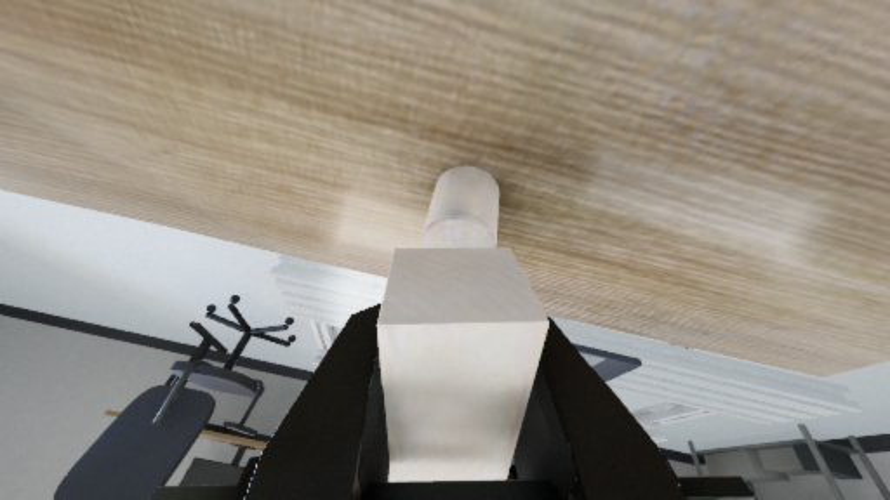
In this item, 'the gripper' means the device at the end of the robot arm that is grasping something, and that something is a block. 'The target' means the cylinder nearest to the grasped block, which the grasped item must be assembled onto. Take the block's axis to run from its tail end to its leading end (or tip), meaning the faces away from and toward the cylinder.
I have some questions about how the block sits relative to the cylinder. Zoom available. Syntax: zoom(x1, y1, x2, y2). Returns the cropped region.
zoom(290, 150, 610, 470)
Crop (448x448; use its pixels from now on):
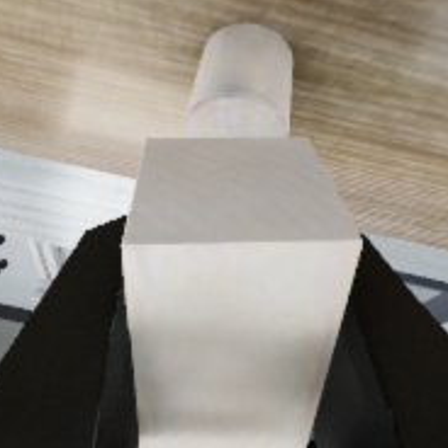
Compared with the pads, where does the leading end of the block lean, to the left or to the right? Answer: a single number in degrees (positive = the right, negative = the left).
-1
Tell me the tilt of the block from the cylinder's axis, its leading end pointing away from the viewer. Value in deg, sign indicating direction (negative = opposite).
22
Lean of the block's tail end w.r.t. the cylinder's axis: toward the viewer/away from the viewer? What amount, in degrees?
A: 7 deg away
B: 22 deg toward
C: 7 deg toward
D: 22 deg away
B
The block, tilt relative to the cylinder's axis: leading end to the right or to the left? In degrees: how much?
Left, 9 deg
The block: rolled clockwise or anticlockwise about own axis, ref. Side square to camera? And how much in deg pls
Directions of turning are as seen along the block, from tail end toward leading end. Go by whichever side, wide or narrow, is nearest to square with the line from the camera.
Clockwise, 6 deg
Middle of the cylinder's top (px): (235, 131)
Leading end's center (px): (219, 260)
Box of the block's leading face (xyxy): [145, 132, 308, 351]
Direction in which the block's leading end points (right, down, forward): [-0.05, -0.48, 0.88]
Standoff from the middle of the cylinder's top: 38.5 mm
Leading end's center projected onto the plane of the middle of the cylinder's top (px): (240, 128)
